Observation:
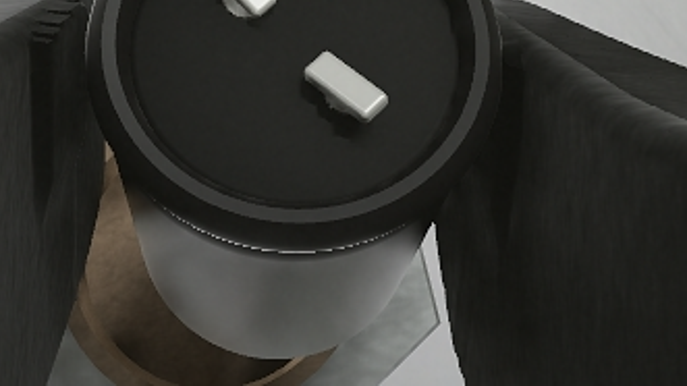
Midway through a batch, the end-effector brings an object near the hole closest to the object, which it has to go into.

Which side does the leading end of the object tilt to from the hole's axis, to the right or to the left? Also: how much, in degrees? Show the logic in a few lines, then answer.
Leading end at (276, 223)
30 mm back along its center line: (288, 114)
If it were straight, that would be at (287, 190)
The difference has a component of 0.9 px to the right
At about 12.79 px/mm, that's 0.9 / 12.79 = 0.1 mm
Its tail end leans asin(0.1 / 30) = 0° that way
Answer: 0°

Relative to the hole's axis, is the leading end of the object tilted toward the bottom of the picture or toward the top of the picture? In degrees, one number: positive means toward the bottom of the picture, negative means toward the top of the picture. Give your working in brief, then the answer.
Leading end at (276, 223)
30 mm back along its center line: (288, 114)
If it were straight, that would be at (287, 190)
The difference has a component of 78.1 px toward the top of the picture
At about 12.76 px/mm, that's 78.1 / 12.76 = 6.1 mm
Its tail end leans asin(6.1 / 30) = 12° that way, so its leading end points toward the bottom of the picture
Answer: 12

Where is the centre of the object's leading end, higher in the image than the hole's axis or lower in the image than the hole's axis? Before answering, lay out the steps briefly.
Leading end at (276, 223), hole at (211, 249)
Gap along the axis ≈ 9.8 mm
Pushed straight in, it lands at (273, 231)
Its miss has a component of 18.1 px toward the top of the picture
Scale that way ≈ 9.13 px/mm
Offset = 18.1 / 9.13 = 2.0 mm
Answer: Higher

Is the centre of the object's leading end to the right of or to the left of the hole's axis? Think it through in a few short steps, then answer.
Leading end at (276, 223), hole at (211, 249)
Gap along the axis ≈ 9.8 mm
Pushed straight in, it lands at (273, 231)
Its miss has a component of 62.2 px to the right
Scale that way ≈ 8.97 px/mm
Offset = 62.2 / 8.97 = 6.9 mm
Answer: Right
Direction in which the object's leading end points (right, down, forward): [-0.04, 0.46, 0.89]
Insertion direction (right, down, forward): [-0.04, 0.27, 0.96]
